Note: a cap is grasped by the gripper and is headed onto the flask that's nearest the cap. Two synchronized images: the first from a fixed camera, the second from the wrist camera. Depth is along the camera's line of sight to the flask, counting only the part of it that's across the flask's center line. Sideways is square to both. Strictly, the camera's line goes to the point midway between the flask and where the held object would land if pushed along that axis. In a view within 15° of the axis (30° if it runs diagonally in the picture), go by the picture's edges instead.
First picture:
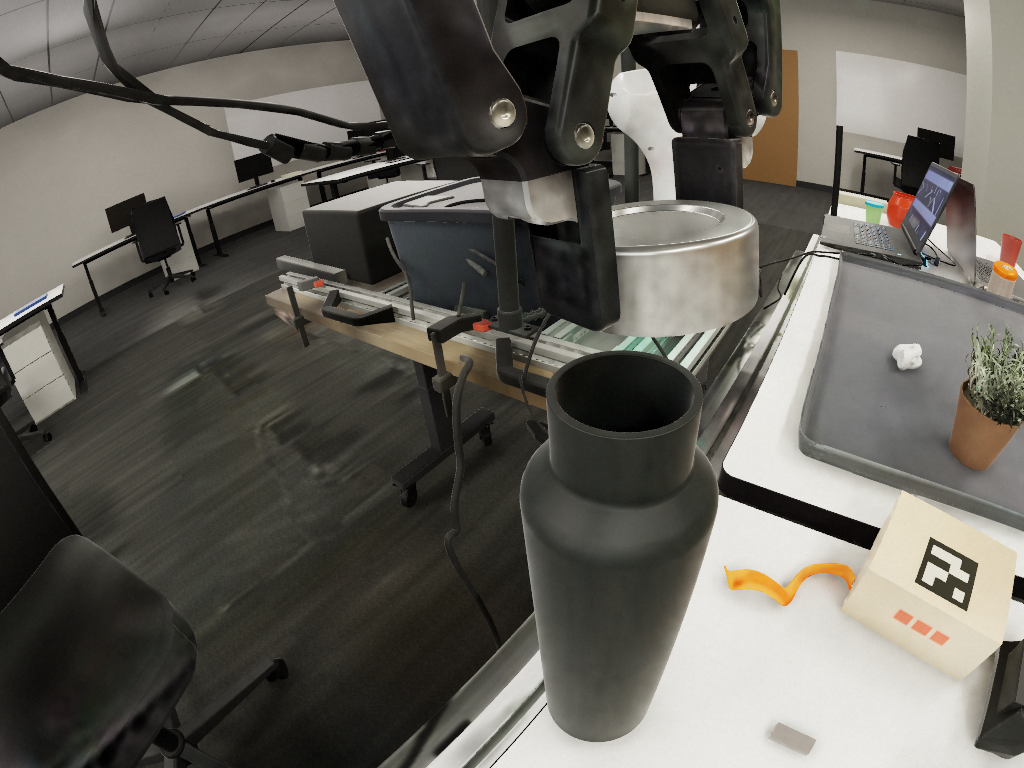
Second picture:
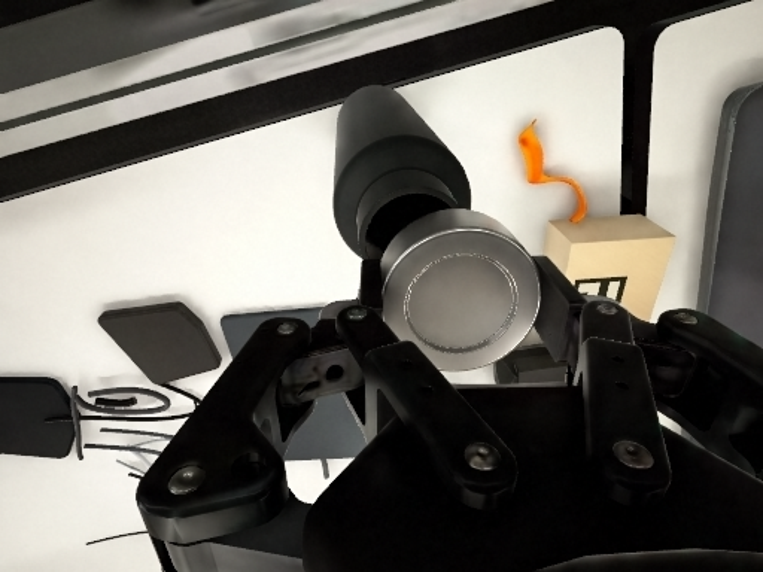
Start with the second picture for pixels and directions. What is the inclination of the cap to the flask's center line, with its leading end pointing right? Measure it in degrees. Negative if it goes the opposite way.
1

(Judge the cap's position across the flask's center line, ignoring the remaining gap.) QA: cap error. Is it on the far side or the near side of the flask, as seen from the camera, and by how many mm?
Far side, 7.2 mm

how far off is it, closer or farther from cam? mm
farther, 7.2 mm

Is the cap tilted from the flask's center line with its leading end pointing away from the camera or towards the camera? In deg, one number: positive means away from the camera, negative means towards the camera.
5

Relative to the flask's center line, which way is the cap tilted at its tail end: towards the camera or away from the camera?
towards
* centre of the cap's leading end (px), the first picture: (659,293)
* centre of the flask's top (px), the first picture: (624,388)
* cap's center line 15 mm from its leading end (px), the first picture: (655,242)
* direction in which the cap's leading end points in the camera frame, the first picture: [0.19, 0.85, 0.50]
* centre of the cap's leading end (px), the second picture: (450,279)
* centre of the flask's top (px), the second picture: (413,241)
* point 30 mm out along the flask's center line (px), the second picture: (424,273)
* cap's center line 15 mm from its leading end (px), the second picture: (457,297)
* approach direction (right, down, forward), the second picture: [-0.08, -0.50, 0.86]
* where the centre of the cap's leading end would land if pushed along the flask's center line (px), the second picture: (437,247)
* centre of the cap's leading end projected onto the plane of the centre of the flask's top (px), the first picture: (655,379)
